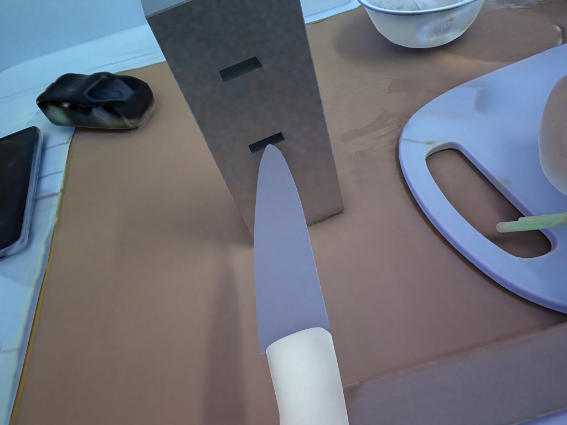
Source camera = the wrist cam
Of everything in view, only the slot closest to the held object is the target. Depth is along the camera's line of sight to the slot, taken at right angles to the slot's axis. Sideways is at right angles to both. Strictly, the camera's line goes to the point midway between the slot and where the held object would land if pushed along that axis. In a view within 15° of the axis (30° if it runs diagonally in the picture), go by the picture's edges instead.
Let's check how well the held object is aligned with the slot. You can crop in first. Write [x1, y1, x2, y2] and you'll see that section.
[190, 70, 330, 210]
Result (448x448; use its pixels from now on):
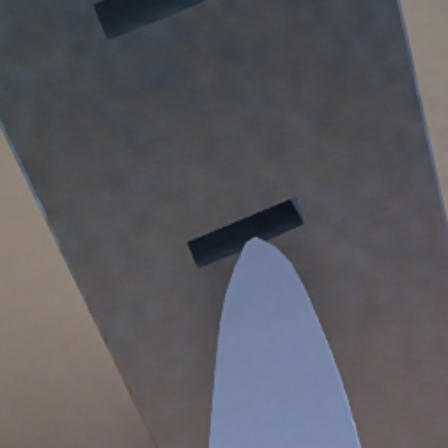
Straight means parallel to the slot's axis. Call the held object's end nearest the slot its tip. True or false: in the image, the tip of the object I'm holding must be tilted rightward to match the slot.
False
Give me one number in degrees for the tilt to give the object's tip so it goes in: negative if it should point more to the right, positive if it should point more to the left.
+12°
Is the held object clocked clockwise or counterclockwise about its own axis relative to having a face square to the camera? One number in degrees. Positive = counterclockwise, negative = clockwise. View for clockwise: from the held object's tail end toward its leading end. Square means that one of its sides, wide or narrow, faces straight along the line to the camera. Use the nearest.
19
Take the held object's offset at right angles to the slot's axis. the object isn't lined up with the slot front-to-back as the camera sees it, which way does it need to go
back, away from the camera
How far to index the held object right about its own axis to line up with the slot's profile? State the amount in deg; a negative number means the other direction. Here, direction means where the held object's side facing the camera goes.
9
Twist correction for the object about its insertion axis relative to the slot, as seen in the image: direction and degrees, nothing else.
clockwise 9°
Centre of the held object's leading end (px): (253, 240)
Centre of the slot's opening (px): (246, 233)
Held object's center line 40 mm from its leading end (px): (278, 424)
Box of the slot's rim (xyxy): [186, 196, 305, 269]
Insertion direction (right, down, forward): [-0.31, -0.65, 0.69]
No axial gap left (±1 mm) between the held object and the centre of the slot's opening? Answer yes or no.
No
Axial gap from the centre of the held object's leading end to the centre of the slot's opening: 15.6 mm
